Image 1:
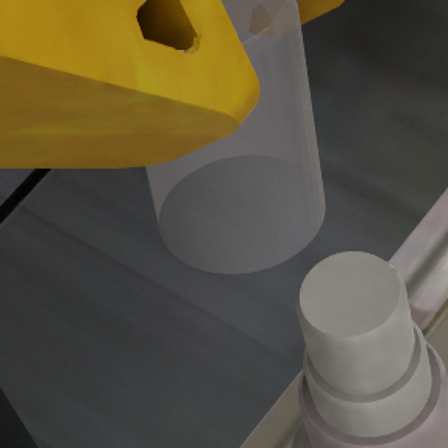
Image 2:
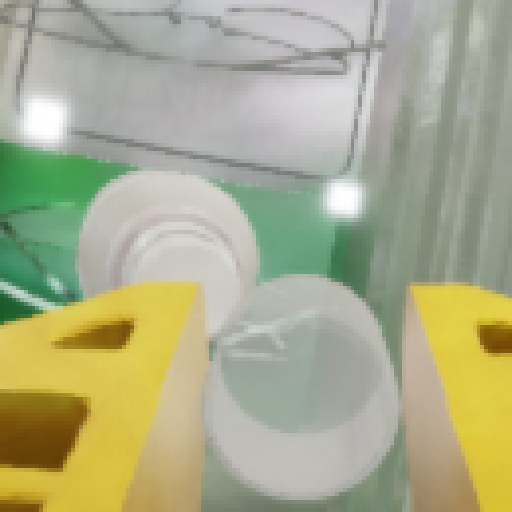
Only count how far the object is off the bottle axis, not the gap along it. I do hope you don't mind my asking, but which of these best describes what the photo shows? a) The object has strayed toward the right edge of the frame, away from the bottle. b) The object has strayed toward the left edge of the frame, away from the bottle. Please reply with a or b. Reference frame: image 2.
a
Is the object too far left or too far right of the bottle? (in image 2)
right
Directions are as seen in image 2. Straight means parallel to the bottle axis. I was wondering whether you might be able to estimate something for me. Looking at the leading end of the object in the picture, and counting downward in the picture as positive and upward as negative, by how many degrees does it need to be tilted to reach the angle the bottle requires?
+2°
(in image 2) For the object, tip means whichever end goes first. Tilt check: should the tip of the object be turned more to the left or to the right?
left
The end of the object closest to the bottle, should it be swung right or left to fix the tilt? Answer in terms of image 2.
It should be swung left.
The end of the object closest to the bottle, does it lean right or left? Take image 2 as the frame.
It leans right.
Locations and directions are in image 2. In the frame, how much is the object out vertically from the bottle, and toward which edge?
3.7 mm, toward the bottom edge
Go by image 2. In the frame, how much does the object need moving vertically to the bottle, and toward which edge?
3.7 mm, toward the top edge
